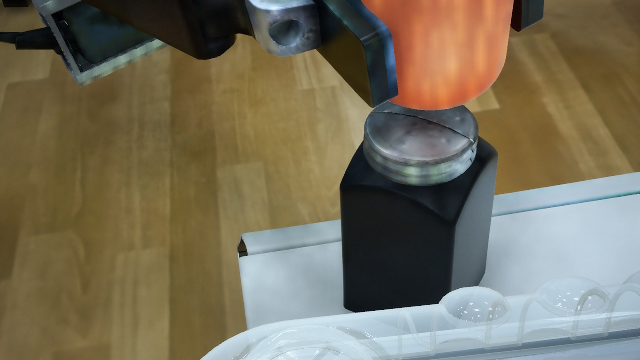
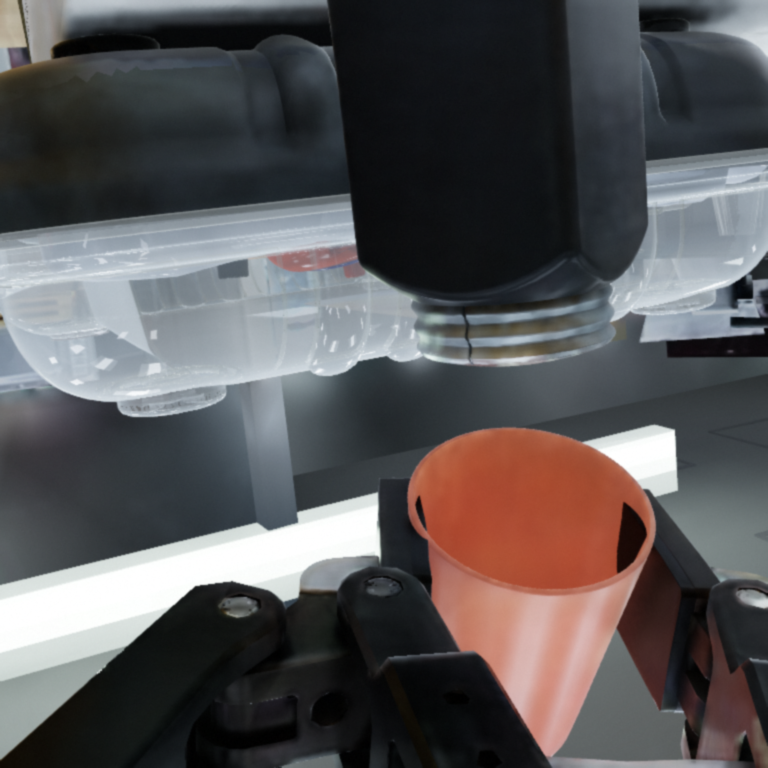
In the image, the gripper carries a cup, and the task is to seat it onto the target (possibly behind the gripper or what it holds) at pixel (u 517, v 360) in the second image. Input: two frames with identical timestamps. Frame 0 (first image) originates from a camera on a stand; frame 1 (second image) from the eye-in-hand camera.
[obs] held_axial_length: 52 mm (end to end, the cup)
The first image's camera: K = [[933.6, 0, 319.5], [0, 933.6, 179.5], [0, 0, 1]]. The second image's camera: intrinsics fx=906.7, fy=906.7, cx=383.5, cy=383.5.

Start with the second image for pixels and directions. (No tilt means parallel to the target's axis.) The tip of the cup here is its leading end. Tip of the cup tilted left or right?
Right

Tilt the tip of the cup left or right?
Left

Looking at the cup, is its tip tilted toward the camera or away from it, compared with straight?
toward

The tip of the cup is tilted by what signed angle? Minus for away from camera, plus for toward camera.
+22°

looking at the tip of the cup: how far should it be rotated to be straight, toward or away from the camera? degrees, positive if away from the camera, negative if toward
+22°

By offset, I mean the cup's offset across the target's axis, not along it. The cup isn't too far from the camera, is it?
Yes, it is.

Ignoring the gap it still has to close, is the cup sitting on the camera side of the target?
No

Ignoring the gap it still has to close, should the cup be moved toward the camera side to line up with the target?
Yes
